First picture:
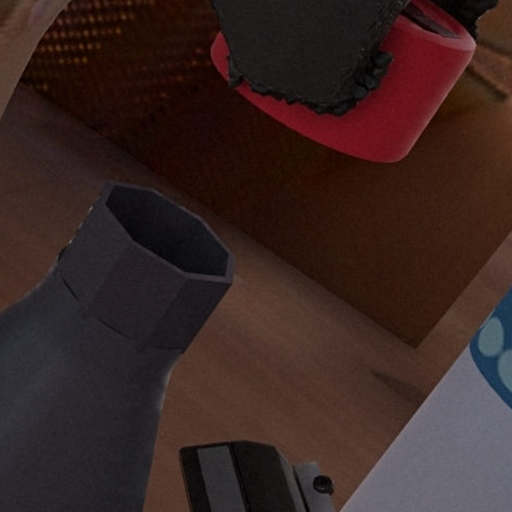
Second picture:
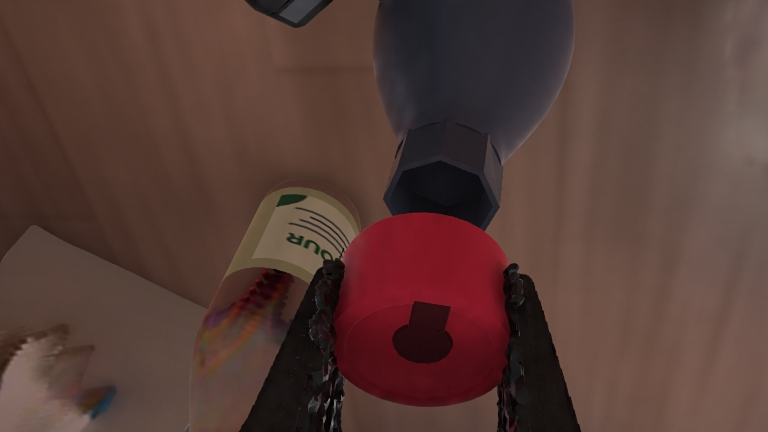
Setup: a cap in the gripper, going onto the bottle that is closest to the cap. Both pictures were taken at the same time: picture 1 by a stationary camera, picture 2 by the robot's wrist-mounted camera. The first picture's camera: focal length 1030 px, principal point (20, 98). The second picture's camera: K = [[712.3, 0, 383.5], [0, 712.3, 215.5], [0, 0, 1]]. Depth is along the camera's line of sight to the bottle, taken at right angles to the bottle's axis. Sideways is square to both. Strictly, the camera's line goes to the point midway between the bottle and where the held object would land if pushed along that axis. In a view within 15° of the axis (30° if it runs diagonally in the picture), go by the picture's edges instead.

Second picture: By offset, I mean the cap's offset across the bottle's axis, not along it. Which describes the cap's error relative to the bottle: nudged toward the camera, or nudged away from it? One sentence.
It's nudged toward the camera.
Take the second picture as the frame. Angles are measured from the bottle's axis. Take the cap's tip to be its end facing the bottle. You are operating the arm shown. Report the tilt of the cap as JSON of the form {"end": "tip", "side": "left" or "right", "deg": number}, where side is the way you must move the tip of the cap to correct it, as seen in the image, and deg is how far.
{"end": "tip", "side": "right", "deg": 5}
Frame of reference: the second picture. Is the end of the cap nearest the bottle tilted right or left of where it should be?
left
